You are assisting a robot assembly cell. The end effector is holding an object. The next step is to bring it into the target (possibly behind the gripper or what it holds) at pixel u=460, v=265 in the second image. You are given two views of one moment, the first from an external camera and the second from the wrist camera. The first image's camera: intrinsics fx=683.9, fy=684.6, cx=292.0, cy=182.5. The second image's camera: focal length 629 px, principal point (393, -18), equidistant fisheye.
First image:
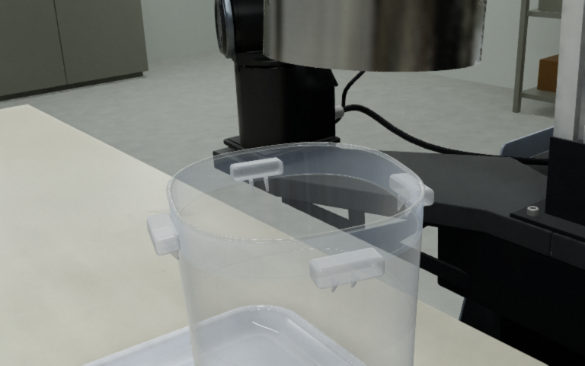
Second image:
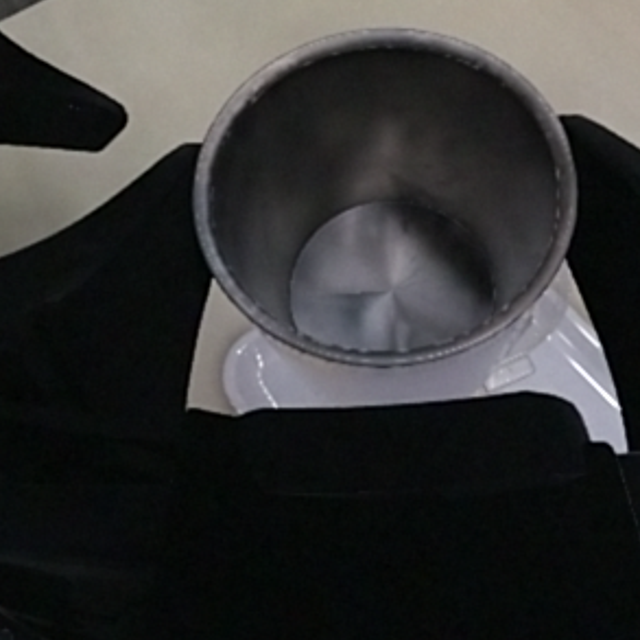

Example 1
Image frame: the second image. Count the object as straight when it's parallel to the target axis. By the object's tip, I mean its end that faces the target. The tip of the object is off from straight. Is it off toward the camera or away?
away

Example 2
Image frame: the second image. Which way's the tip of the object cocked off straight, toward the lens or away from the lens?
Away

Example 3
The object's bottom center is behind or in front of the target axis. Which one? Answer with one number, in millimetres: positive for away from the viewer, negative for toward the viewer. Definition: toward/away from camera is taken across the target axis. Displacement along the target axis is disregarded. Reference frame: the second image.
-31.8

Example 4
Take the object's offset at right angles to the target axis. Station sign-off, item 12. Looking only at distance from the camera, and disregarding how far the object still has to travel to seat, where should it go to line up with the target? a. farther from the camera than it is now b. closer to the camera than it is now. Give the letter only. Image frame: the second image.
a
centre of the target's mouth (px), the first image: (295, 183)
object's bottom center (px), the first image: (370, 54)
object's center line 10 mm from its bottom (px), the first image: (372, 22)
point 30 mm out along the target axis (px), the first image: (291, 86)
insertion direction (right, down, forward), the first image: [0.04, 0.93, 0.36]
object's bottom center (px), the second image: (393, 304)
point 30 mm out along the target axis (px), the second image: (472, 228)
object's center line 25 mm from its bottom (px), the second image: (391, 276)
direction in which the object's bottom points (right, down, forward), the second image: [0.02, 0.72, 0.69]
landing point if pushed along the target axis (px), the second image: (389, 337)
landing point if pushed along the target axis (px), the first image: (370, 153)

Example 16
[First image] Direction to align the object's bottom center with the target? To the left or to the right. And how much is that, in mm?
24.1 mm left
